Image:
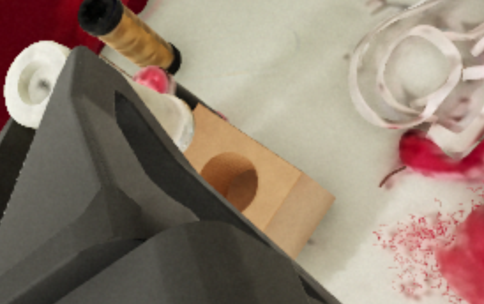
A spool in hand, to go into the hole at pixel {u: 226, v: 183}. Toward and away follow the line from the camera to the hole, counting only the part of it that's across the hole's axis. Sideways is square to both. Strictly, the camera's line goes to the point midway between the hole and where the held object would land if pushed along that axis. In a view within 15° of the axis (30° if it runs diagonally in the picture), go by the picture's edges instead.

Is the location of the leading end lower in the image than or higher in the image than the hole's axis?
Higher
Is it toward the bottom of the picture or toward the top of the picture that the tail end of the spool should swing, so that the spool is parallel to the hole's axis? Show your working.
Leading end at [168, 128]
50 mm back along its center line: [57, 89]
If it were straight, that would be at [62, 65]
The difference has a component of 23.8 px toward the bottom of the picture
At about 4.37 px/mm, that's 23.8 / 4.37 = 5.4 mm
Its tail end leans asin(5.4 / 50) = 6° that way, so its leading end points toward the top of the picture
=> Up
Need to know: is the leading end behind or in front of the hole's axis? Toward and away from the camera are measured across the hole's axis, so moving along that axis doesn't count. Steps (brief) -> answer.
Leading end at [168, 128], hole at [226, 183]
Gap along the axis ≈ 31.5 mm
Pushed straight in, it lands at [212, 154]
Its miss has a component of 27.2 px away from the viewer
Scale that way ≈ 2.52 px/mm
Offset = 27.2 / 2.52 = 10.8 mm
=> Behind
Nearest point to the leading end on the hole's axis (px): [184, 161]
